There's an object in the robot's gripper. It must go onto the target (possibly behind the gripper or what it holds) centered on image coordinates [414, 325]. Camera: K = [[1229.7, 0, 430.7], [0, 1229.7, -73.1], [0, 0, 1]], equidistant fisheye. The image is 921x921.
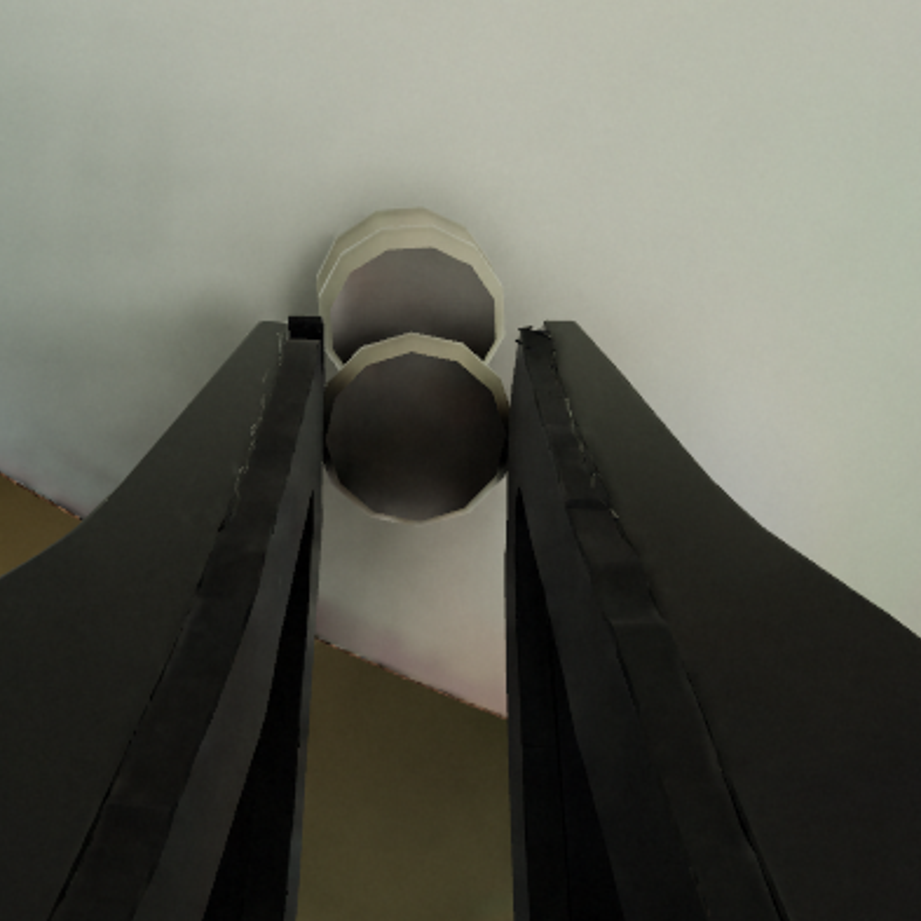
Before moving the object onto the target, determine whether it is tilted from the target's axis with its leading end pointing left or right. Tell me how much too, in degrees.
1.6 degrees right

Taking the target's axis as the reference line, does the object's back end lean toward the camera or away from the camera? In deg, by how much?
11.8 degrees toward

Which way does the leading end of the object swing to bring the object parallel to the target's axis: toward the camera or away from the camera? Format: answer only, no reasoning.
toward

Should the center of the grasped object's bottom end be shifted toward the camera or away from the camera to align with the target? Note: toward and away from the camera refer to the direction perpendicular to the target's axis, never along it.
toward

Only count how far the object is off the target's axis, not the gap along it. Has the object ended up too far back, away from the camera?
Yes

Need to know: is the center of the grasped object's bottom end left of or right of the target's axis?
left

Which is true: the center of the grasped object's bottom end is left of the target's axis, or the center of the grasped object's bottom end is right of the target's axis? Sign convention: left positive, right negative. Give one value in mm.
1.2
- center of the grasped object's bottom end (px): (415, 424)
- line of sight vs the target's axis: 21.1 degrees
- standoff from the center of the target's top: 4.4 mm
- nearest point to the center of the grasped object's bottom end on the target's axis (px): (417, 344)
